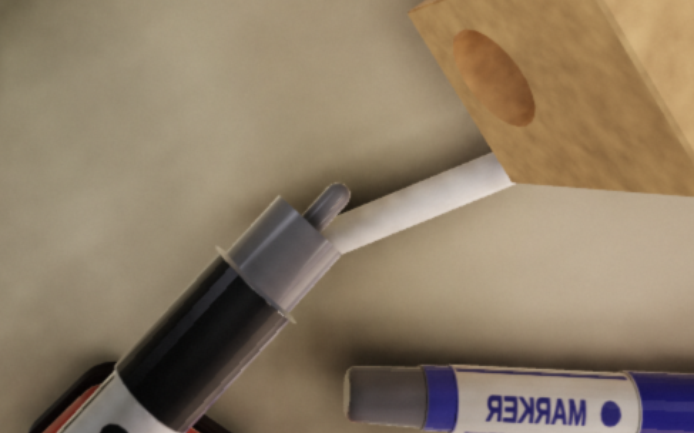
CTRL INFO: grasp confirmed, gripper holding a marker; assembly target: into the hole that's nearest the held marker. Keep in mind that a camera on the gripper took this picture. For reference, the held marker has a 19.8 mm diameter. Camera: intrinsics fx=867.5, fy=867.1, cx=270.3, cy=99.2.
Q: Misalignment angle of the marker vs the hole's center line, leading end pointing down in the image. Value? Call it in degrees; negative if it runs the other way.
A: -11
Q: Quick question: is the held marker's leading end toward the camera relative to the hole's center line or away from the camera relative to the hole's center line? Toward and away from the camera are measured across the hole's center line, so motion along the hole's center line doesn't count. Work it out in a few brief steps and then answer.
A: Leading end at (346, 185), hole at (492, 78)
Gap along the axis ≈ 32.3 mm
Pushed straight in, it lands at (480, 89)
Its miss has a component of 15.9 px away from the camera
Scale that way ≈ 2.37 px/mm
Offset = 15.9 / 2.37 = 6.7 mm
Final answer: Away
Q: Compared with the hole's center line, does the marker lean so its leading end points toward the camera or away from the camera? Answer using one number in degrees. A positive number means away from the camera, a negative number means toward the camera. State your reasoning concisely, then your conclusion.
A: If it were straight, the marker would be seen about 76° from end-on
It's seen about 86° from end-on
Its rear end leans 86 - 76 = 10° away from the camera, so its leading end points toward the camera
Final answer: -10
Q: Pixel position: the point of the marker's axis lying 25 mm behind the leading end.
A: (251, 288)
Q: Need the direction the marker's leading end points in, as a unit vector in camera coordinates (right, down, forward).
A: [0.68, -0.73, 0.08]
